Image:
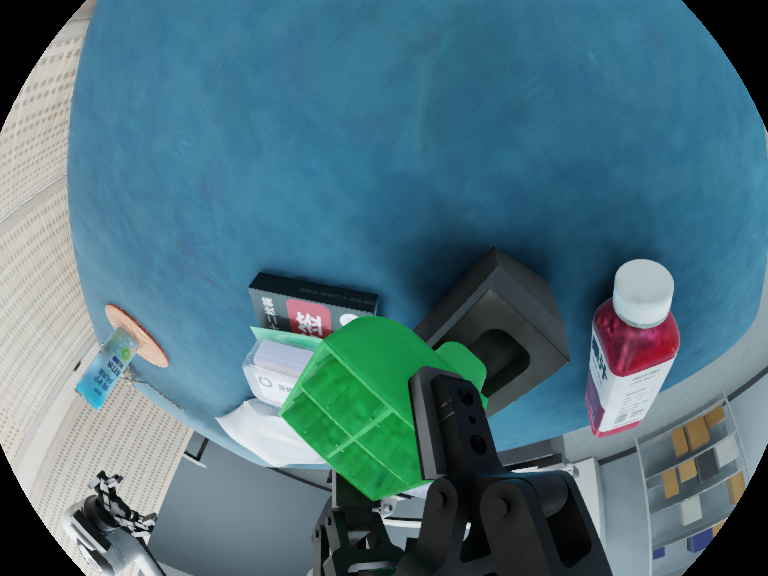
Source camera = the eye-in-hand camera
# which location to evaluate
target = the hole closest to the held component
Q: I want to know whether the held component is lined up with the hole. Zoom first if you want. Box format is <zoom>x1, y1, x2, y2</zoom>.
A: <zoom>380, 260, 650, 530</zoom>
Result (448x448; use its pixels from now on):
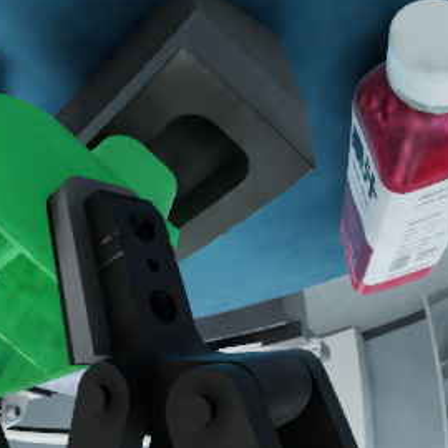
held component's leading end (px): x=93, y=207
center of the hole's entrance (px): x=158, y=192
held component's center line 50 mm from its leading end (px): x=22, y=317
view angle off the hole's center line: 39 deg
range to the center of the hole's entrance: 15.0 cm
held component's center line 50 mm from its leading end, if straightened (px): x=25, y=325
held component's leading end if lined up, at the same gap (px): x=154, y=201
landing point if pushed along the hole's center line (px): x=98, y=199

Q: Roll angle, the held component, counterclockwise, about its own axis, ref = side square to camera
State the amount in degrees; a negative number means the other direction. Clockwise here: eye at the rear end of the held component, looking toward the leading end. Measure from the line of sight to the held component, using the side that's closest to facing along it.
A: -16

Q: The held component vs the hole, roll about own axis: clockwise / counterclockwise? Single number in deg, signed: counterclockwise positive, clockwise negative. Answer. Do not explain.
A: 0

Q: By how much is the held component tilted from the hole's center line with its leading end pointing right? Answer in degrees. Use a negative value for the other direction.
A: 2

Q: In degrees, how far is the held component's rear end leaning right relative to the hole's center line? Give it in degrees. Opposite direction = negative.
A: -2

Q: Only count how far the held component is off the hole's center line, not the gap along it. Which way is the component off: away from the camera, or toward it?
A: away

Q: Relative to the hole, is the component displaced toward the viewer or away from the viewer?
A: Away from the viewer

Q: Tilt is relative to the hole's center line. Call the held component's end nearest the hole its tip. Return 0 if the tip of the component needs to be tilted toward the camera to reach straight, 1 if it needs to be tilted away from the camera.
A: 0

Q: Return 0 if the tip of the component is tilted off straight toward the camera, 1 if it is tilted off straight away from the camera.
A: 1
